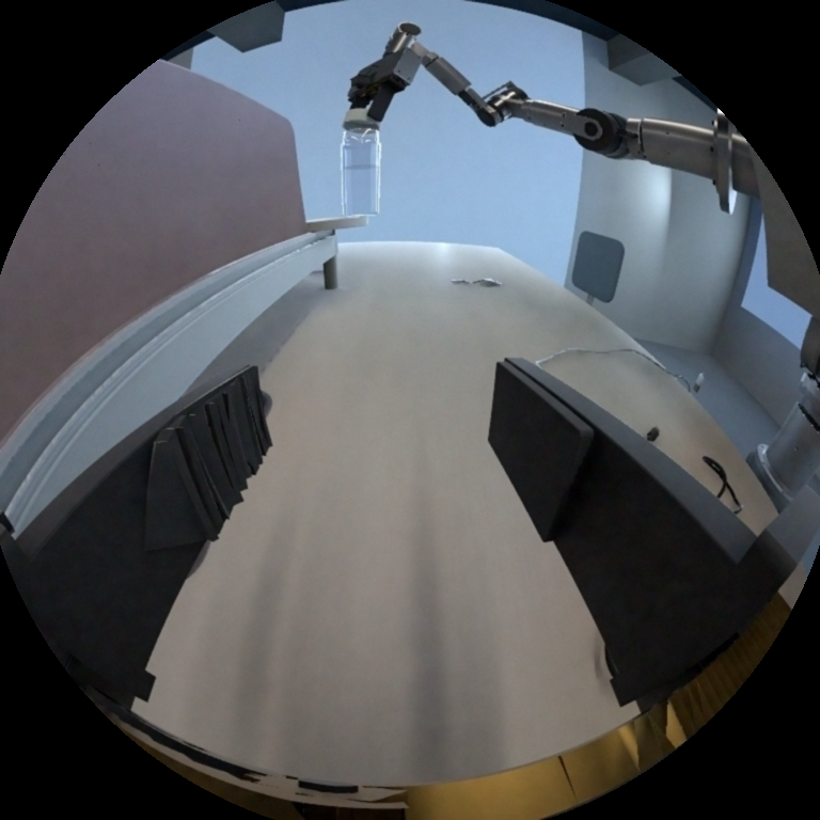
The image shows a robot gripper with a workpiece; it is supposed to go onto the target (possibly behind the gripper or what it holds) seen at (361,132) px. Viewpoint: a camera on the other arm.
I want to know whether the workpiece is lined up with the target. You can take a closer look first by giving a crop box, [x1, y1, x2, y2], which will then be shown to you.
[310, 70, 420, 180]
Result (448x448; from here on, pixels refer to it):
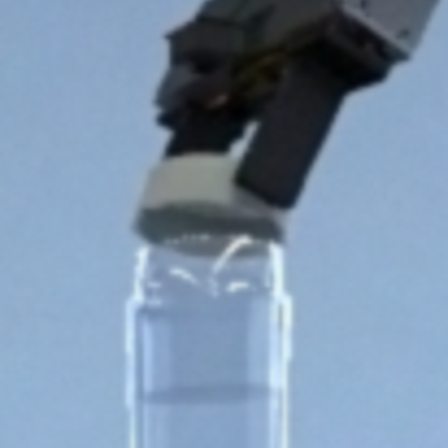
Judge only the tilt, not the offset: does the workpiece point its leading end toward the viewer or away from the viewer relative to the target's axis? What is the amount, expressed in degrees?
Toward, 9°
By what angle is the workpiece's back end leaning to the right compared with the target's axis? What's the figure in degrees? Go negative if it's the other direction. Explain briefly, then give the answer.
Leading end at (209, 232)
20 mm back along its center line: (218, 197)
If it were straight, that would be at (210, 194)
The difference has a component of 8.1 px to the right
At about 2.28 px/mm, that's 8.1 / 2.28 = 3.6 mm
Its back end leans asin(3.6 / 20) = 10° that way, so its leading end points to the left
So: 10
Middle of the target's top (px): (210, 253)
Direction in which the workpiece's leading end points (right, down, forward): [-0.17, 0.87, 0.46]
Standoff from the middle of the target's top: 11.5 mm
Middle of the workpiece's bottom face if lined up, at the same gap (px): (210, 231)
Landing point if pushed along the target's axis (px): (209, 254)
